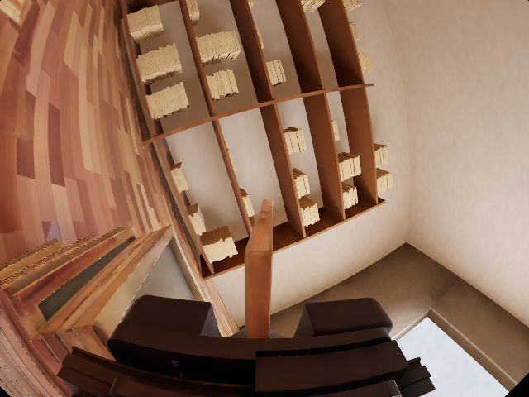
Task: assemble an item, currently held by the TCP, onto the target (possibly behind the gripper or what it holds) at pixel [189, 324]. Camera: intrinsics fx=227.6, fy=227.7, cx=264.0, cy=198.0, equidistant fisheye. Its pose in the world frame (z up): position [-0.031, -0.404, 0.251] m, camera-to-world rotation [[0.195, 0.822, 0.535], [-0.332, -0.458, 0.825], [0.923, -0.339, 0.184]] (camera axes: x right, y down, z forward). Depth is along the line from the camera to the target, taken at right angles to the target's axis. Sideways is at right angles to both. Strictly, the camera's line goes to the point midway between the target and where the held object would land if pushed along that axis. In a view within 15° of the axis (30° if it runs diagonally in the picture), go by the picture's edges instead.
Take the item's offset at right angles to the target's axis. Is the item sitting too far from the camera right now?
Yes

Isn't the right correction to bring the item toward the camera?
Yes

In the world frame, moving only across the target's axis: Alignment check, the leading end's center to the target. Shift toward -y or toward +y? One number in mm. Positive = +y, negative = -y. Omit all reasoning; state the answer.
-23.8

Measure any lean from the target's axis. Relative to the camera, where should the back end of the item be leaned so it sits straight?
Away from the camera

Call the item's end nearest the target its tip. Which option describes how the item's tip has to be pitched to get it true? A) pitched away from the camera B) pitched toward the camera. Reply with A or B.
B

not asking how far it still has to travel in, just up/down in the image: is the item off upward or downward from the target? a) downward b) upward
b

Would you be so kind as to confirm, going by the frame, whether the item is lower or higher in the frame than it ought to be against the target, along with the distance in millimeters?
Higher, 12.4 mm

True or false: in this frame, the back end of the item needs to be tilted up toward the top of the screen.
True

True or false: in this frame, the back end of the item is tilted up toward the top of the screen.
False

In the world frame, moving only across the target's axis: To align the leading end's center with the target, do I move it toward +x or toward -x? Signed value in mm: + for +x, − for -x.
-12.2

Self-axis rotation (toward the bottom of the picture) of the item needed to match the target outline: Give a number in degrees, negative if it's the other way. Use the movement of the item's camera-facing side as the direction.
+1

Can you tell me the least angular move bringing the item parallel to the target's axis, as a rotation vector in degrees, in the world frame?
[-22, -12, 0]

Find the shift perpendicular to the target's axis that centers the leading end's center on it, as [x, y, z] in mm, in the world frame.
[-12.2, -23.8, 0.0]

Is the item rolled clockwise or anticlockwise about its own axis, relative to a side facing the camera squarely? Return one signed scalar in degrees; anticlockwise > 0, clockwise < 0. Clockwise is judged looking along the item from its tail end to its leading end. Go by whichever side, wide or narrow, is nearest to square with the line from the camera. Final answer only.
+29

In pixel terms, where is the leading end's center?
[256, 288]

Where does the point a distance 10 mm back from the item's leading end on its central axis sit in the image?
[266, 288]

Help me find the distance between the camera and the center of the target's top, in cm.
23.0 cm

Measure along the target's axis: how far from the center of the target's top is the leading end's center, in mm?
74.7 mm

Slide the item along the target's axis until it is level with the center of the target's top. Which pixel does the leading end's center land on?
[191, 311]

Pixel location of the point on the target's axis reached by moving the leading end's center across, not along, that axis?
[262, 299]
